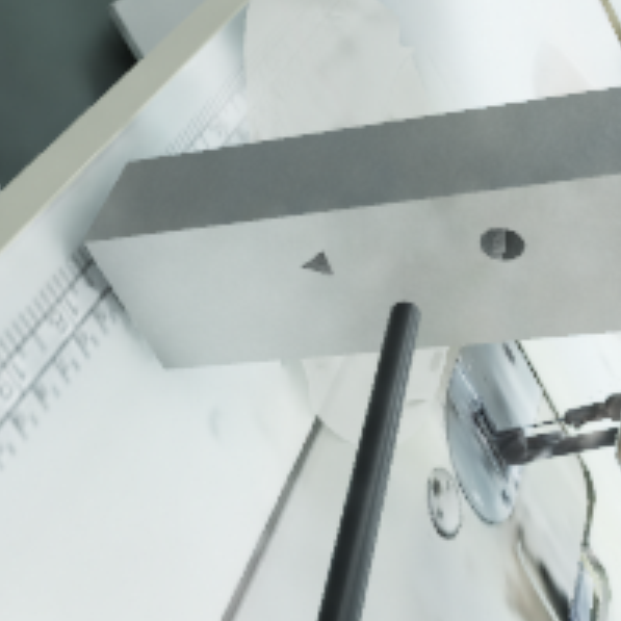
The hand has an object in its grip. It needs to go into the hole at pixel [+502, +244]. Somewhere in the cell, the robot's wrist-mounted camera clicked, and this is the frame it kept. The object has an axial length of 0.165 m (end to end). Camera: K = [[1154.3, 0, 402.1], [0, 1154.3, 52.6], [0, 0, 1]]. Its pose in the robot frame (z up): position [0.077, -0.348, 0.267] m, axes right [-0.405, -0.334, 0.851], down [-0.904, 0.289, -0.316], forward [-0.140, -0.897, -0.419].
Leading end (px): [405, 314]
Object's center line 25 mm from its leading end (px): [390, 384]
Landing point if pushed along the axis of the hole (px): [421, 244]
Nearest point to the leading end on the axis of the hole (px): [491, 315]

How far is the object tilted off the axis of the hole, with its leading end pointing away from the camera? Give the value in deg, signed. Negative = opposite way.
13

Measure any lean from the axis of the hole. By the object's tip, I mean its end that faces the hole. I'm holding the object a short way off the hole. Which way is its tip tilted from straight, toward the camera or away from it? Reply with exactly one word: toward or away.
away

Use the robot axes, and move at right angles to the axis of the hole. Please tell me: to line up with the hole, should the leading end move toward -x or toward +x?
-x

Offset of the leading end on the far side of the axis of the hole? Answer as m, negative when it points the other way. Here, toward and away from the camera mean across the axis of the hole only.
0.006

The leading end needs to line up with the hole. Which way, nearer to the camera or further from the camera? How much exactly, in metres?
0.006 m nearer

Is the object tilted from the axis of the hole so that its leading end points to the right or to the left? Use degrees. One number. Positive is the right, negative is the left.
-1

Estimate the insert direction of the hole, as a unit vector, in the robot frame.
[0.33, -0.94, 0.00]
